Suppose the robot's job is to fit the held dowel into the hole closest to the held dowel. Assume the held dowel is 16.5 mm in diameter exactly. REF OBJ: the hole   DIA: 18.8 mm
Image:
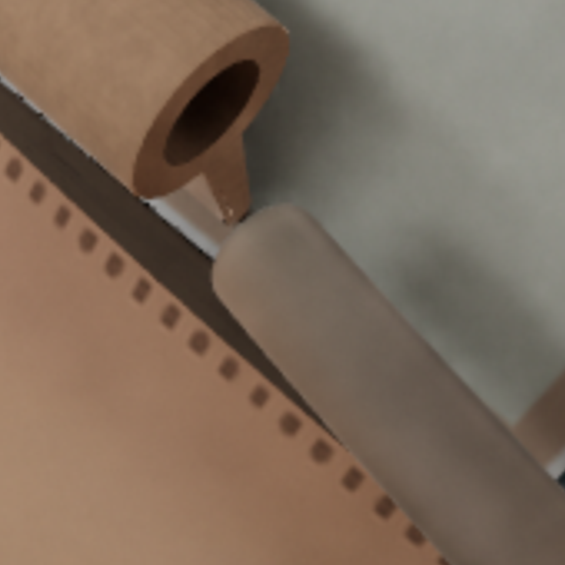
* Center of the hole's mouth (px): (212, 113)
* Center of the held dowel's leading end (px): (248, 236)
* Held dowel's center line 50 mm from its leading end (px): (480, 497)
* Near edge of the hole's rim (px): (194, 95)
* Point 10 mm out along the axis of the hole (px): (258, 153)
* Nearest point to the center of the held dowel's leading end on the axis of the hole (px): (300, 188)
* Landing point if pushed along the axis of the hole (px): (158, 157)

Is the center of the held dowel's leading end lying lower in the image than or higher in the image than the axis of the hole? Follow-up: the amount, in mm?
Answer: Lower, 9.5 mm

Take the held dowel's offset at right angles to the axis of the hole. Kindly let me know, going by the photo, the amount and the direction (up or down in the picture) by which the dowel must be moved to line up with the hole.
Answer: Up, 9.5 mm

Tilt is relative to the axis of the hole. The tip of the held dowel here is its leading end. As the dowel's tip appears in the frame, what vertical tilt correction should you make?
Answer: Tip tilted down

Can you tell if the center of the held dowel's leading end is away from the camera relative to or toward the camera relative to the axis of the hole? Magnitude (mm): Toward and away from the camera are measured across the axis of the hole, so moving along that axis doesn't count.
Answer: Toward, 4.5 mm

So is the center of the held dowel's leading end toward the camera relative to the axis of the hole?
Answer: Yes

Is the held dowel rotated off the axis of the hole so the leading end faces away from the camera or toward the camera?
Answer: Away

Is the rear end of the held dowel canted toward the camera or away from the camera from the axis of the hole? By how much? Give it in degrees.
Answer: Toward, 15°
